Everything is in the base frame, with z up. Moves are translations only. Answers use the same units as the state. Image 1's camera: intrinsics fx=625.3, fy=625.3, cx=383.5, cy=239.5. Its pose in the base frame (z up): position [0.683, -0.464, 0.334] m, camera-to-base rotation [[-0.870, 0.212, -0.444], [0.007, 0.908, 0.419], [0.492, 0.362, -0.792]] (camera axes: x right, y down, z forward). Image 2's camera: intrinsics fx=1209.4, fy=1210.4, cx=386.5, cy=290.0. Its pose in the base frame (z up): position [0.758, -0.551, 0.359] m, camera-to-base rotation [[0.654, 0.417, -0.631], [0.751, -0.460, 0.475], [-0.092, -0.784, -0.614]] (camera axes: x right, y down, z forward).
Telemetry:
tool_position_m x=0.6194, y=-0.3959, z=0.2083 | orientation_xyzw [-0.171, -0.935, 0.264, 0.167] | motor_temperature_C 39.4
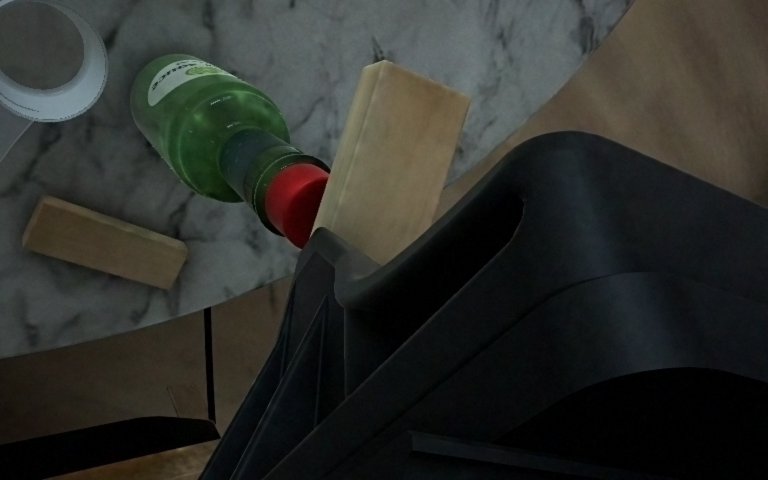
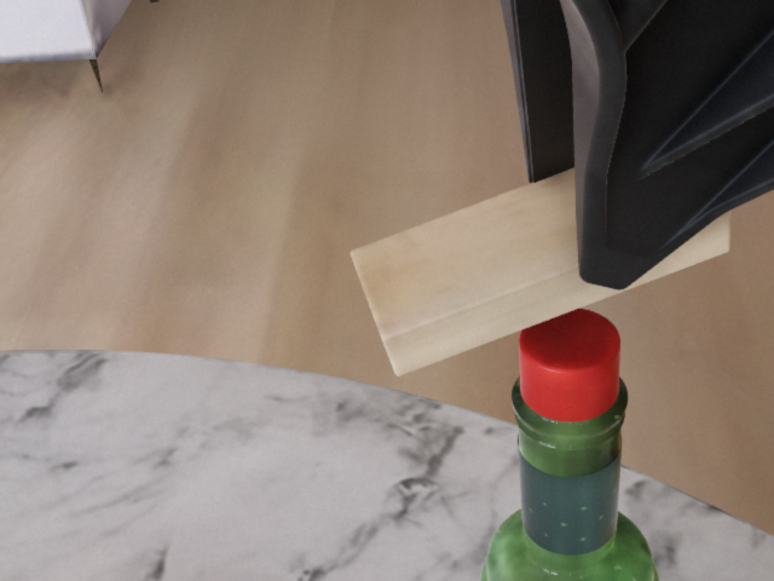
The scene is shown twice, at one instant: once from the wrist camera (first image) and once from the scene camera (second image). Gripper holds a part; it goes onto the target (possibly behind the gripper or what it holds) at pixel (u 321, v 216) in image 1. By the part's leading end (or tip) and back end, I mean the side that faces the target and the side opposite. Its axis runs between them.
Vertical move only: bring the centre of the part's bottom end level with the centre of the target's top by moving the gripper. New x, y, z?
x=0.6194, y=-0.3959, z=0.1887
